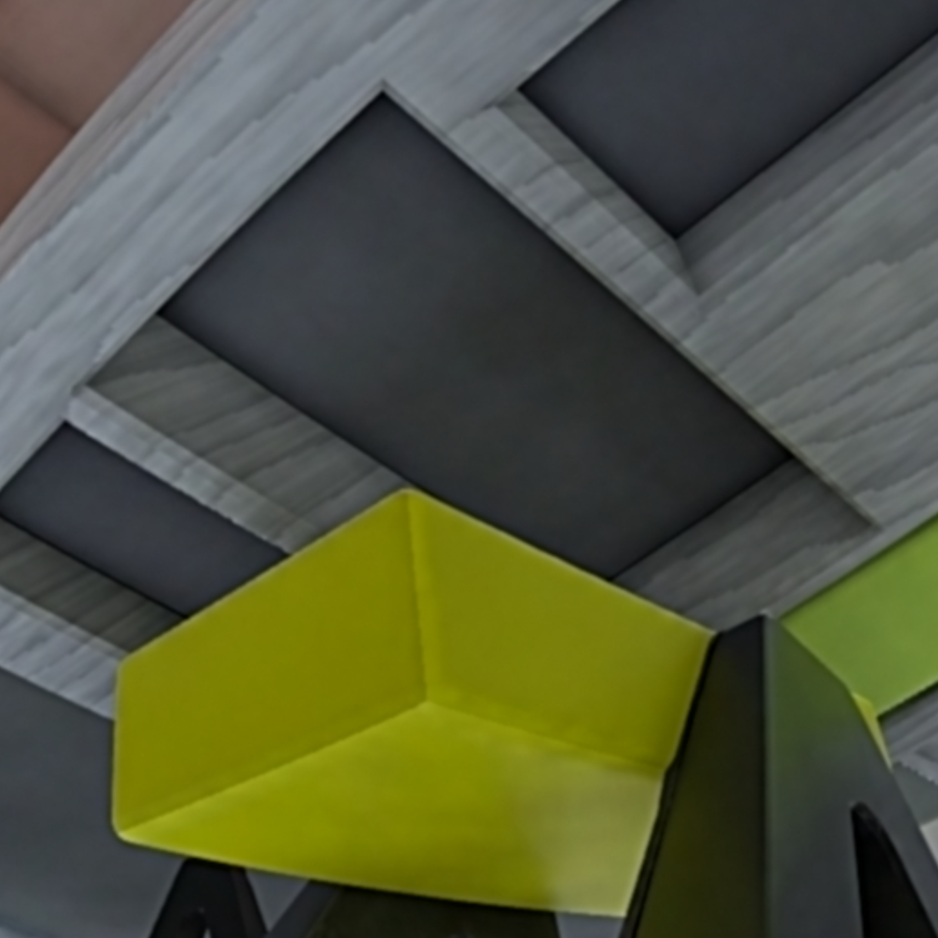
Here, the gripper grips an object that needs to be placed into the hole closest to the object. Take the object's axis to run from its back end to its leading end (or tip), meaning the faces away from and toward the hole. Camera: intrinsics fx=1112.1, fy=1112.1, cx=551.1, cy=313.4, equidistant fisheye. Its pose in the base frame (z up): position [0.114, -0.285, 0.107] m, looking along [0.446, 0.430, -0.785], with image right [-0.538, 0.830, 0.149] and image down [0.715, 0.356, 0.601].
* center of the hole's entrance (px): [526, 477]
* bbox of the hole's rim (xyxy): [73, 84, 882, 699]
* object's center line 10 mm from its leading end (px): [569, 816]
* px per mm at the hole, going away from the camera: 8.9
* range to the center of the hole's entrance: 8.7 cm
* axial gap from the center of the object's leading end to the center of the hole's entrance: 13.7 mm
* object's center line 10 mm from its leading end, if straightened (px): [570, 807]
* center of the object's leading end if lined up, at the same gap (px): [553, 616]
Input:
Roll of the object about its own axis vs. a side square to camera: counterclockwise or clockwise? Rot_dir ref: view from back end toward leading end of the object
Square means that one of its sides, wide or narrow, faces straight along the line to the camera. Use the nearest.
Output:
counterclockwise
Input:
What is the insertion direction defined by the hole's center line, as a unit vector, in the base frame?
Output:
[0.00, 0.00, -1.00]
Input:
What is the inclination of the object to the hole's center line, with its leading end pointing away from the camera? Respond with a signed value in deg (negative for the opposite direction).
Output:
-10
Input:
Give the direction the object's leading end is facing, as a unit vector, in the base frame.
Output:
[-0.15, -0.10, -0.98]
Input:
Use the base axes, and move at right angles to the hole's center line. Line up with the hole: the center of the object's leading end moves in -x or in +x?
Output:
-x
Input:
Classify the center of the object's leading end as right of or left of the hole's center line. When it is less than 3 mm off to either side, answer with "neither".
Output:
neither
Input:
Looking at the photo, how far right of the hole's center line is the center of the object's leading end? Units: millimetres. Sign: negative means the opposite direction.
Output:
-1.3
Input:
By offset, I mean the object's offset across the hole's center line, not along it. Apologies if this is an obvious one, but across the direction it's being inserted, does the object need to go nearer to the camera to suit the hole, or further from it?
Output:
nearer
